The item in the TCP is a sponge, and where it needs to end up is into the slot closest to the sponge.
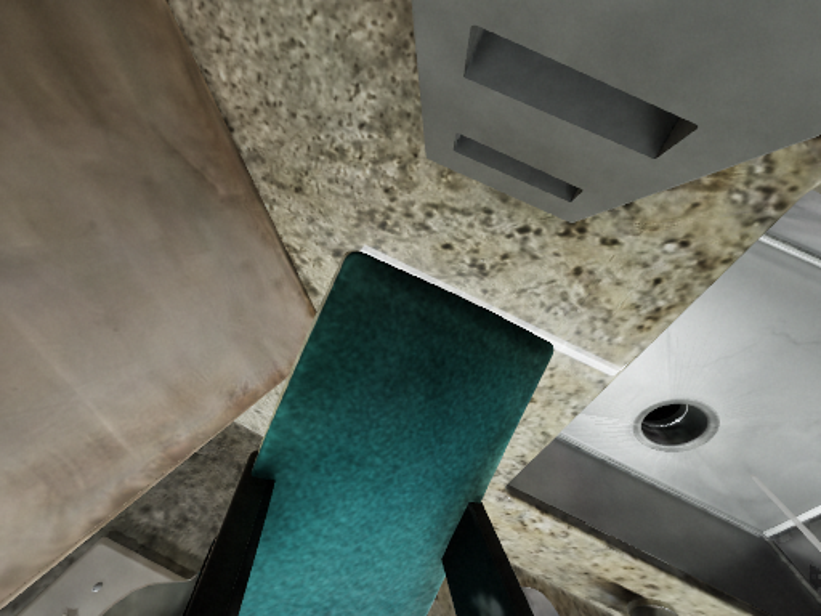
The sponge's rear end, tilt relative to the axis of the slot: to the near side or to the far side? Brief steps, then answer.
Leading end at x=461, y=298
50 mm back along its center line: x=395, y=442
If it were straight, that would be at x=395, y=432
The difference has a component of 9.5 px to the near side
At about 1.94 px/mm, that's 9.5 / 1.94 = 4.9 mm
Its rear end leans asin(4.9 / 50) = 6° that way, so its leading end points to the far side
So: Near side
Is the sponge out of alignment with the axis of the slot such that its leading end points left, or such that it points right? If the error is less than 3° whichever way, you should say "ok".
ok
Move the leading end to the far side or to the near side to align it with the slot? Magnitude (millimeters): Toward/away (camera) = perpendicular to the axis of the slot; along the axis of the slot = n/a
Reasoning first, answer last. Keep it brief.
Leading end at x=461, y=298, slot at x=572, y=98
Gap along the axis ≈ 72.0 mm
Pushed straight in, it lands at x=587, y=43
Its miss has a component of 57.0 px to the near side
Scale that way ≈ 3.09 px/mm
Offset = 57.0 / 3.09 = 18.4 mm
So: Far side, 18.4 mm
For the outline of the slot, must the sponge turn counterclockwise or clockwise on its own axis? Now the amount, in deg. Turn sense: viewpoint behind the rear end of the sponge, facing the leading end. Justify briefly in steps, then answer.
Across its leading end, its midline runs from x=353, y=247 to x=541, y=335
Matched to the slot, that would run from x=357, y=251 to x=568, y=345
So it's rolled about 22° clockwise
So: Counterclockwise, 22°
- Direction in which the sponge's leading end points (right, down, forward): [0.41, -0.91, -0.07]
